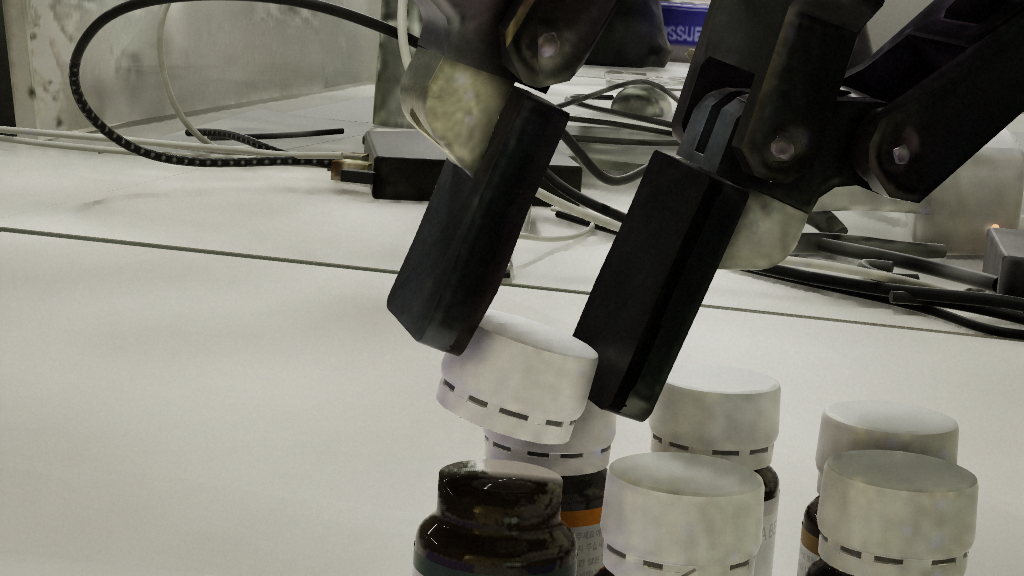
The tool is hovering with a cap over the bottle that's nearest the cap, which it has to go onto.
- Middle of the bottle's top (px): [500, 476]
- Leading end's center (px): [502, 417]
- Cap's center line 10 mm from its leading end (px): [523, 354]
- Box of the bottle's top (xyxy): [438, 459, 563, 495]
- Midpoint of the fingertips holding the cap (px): [518, 368]
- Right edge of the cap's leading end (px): [569, 439]
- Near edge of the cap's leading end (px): [501, 434]
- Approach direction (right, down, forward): [-0.07, 0.98, 0.18]
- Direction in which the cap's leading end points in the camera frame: [-0.31, 0.94, 0.15]
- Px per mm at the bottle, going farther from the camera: 1.9
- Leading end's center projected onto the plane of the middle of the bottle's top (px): [498, 472]
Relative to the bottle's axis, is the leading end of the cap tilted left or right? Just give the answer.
Left
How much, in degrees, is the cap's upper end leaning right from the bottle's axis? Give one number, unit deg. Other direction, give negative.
14
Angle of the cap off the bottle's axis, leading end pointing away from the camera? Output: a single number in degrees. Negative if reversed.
-1
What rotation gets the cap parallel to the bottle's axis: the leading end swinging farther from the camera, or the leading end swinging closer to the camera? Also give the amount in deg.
1 degree farther
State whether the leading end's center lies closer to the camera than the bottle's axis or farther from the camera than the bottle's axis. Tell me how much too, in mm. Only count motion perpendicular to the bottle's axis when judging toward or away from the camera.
2 mm farther
